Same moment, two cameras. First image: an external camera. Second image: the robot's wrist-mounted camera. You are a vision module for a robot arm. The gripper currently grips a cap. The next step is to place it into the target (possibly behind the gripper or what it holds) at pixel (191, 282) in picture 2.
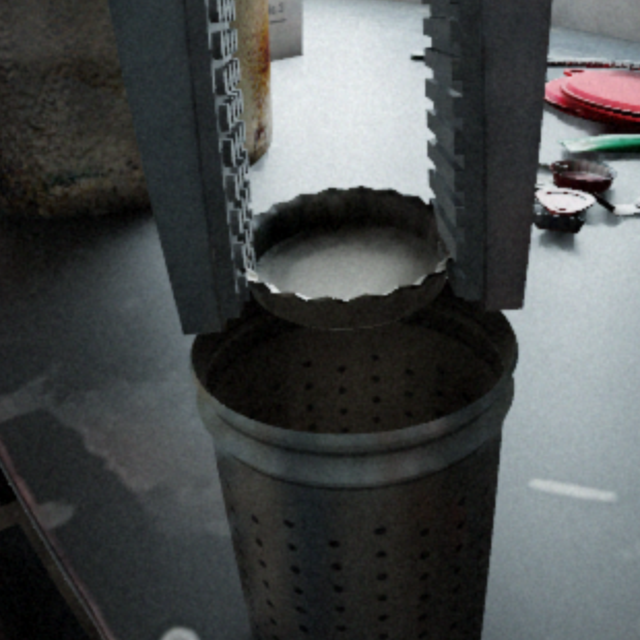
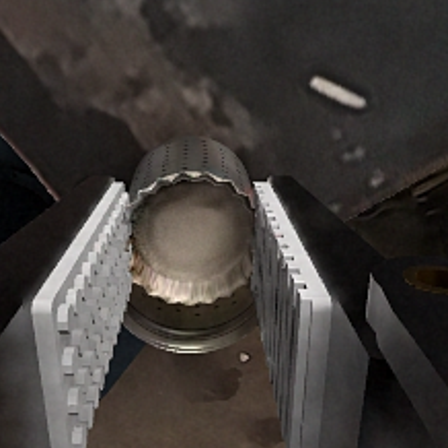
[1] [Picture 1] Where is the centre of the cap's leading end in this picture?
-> [348, 277]

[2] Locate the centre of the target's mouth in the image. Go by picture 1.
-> [353, 337]

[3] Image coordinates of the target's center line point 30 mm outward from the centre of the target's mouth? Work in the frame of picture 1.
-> [341, 78]

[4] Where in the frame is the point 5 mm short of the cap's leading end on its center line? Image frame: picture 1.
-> [346, 243]

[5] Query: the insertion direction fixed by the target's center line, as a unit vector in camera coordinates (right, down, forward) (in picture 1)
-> [0.02, 0.81, 0.59]

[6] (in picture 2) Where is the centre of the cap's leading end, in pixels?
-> [191, 229]

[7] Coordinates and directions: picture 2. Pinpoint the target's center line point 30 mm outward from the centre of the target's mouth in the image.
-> [192, 375]

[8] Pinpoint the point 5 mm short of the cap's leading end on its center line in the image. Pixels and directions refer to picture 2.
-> [191, 242]

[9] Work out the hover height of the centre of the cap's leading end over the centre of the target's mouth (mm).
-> 1 mm

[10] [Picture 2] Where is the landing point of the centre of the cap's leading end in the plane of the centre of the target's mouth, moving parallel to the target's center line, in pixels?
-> [191, 226]

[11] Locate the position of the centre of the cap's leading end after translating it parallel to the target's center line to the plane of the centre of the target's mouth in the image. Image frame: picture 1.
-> [348, 286]

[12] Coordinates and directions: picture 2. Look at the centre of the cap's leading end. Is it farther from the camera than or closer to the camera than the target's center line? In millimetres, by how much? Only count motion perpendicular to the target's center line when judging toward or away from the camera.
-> Closer, 13 mm

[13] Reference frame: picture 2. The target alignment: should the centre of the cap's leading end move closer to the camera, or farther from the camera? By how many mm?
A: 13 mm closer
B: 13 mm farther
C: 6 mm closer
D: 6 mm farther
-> B

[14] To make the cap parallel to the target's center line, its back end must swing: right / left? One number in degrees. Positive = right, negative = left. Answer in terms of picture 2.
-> 0.8

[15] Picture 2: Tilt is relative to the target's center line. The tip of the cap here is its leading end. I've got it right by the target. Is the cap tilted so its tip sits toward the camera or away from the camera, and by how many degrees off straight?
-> Tip toward the camera, 5.1°

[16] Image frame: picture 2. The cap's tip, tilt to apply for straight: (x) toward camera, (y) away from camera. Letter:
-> y

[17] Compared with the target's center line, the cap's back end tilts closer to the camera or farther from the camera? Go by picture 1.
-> Closer

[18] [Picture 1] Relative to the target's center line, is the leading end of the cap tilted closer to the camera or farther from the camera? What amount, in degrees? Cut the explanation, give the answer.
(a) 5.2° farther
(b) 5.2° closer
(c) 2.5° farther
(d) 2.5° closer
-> a
